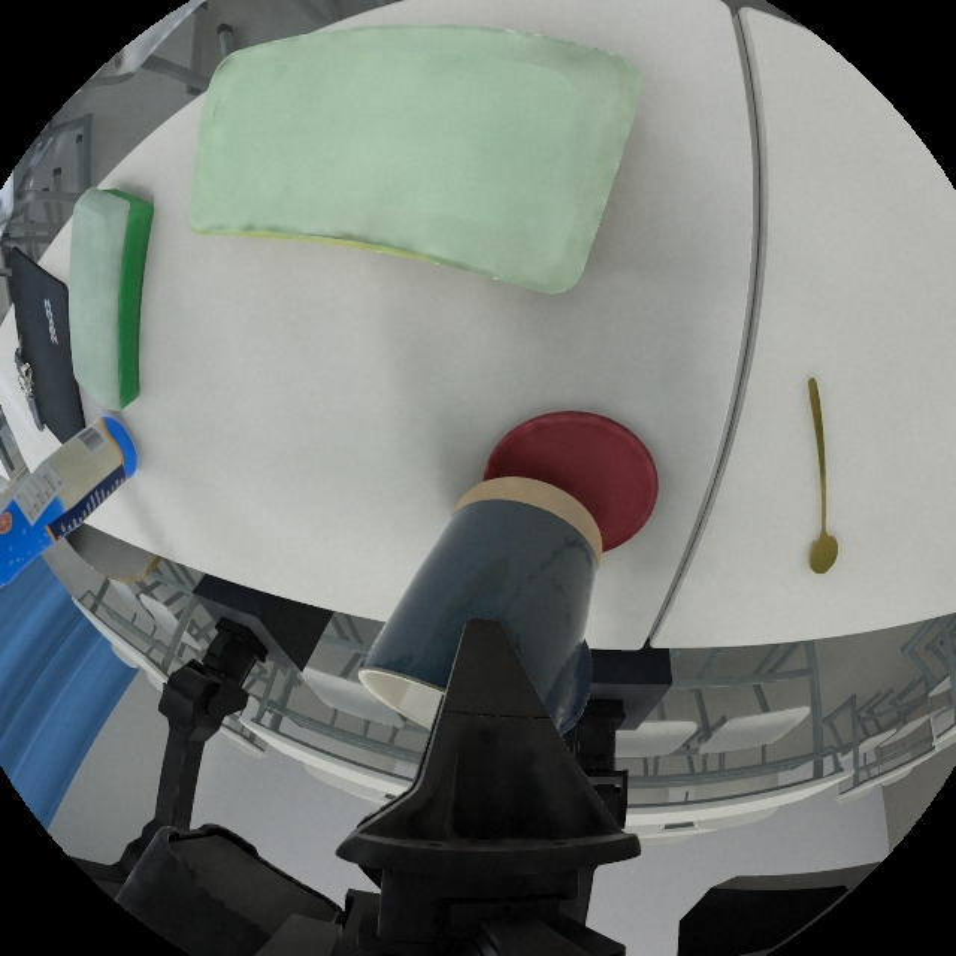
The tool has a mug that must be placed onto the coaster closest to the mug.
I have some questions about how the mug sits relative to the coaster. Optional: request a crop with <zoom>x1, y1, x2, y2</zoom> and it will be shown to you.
<zoom>290, 280, 760, 750</zoom>
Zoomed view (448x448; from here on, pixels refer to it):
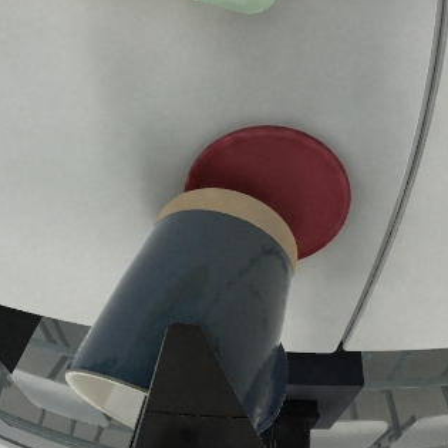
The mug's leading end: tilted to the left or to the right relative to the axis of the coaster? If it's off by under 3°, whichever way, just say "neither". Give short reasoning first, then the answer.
Leading end at (227, 241)
50 mm back along its center line: (197, 317)
If it were straight, that would be at (215, 316)
The difference has a component of 18.3 px to the left
At about 2.2 px/mm, that's 18.3 / 2.2 = 8.3 mm
Its back end leans asin(8.3 / 50) = 10° that way, so its leading end points to the right
So: right
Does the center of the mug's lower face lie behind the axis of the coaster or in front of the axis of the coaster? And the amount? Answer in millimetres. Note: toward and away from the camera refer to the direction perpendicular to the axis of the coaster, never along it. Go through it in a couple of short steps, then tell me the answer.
Leading end at (227, 241), coaster at (267, 206)
Gap along the axis ≈ 9.3 mm
Pushed straight on, it lands at (229, 230)
Its miss has a component of 26.6 px away from the viewer
Scale that way ≈ 1.42 px/mm
Offset = 26.6 / 1.42 = 18.7 mm
So: 18.7 mm behind
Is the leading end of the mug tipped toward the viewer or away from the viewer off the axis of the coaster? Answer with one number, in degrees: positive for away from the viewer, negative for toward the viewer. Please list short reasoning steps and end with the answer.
Leading end at (227, 241)
50 mm back along its center line: (197, 317)
If it were straight, that would be at (215, 316)
The difference has a component of 4.5 px away from the viewer
At about 1.25 px/mm, that's 4.5 / 1.25 = 3.6 mm
Its back end leans asin(3.6 / 50) = 4° that way, so its leading end points toward the viewer
So: -4
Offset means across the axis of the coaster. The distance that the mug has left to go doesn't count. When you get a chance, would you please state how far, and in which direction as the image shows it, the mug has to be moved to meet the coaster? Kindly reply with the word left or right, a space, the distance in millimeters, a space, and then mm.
right 19.5 mm
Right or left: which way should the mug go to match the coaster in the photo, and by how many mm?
Right, 19.5 mm
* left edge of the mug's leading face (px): (164, 226)
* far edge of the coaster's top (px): (259, 265)
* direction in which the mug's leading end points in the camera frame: [0.36, -0.60, 0.71]
